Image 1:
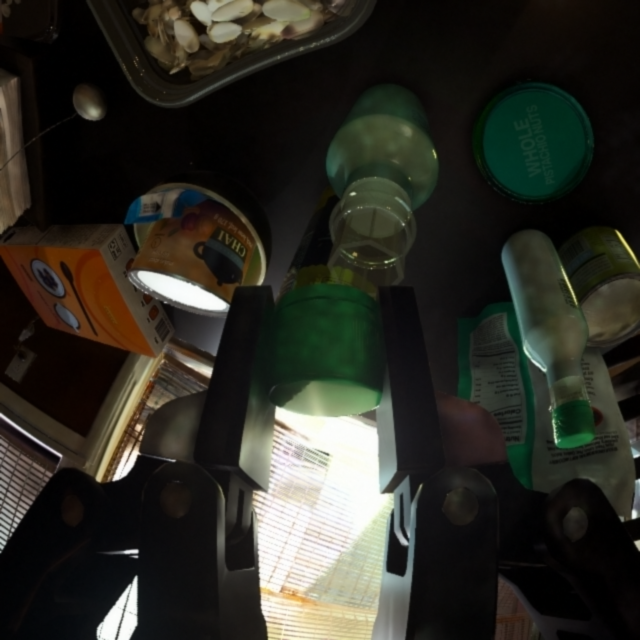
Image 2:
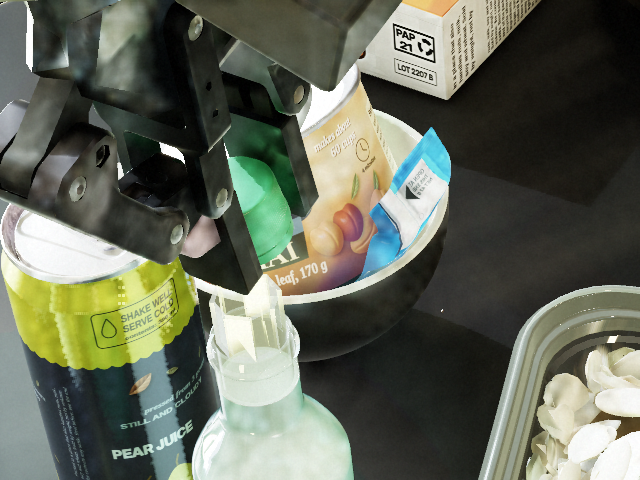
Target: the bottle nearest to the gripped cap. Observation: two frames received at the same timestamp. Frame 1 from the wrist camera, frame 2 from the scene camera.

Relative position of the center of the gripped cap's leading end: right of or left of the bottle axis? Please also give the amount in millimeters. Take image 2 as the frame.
right, 4.2 mm
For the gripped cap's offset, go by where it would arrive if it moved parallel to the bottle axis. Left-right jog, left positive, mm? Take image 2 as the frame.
4.2 mm
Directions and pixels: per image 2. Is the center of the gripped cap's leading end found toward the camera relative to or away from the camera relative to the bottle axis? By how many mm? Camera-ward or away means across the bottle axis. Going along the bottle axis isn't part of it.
away, 5.0 mm
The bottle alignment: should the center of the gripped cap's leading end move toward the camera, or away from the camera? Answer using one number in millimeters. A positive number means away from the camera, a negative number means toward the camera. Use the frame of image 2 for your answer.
-5.0
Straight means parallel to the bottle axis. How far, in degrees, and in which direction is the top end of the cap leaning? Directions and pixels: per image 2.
11° to the left
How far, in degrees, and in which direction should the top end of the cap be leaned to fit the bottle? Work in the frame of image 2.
11° to the right
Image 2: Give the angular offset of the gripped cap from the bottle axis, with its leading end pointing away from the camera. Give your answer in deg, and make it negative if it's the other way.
4
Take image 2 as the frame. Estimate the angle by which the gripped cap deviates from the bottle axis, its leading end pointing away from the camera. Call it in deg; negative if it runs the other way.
4
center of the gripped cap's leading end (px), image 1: [327, 317]
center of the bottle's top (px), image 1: [365, 271]
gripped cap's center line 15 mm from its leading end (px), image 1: [325, 379]
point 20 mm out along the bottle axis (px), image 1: [354, 331]
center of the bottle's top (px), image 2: [245, 296]
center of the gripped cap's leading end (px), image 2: [251, 236]
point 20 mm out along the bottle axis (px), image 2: [236, 243]
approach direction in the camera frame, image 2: [0.09, 0.74, 0.67]
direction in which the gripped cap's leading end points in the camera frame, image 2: [0.27, 0.66, 0.71]
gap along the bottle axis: 17.3 mm
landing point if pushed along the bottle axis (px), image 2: [258, 281]
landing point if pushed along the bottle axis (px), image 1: [340, 268]
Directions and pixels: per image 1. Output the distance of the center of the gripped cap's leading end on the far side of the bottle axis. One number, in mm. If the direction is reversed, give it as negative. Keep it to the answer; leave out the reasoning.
0.8
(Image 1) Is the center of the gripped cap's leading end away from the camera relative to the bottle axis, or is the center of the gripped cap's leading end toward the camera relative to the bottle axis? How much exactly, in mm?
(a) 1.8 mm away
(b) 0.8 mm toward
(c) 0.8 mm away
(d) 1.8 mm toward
c
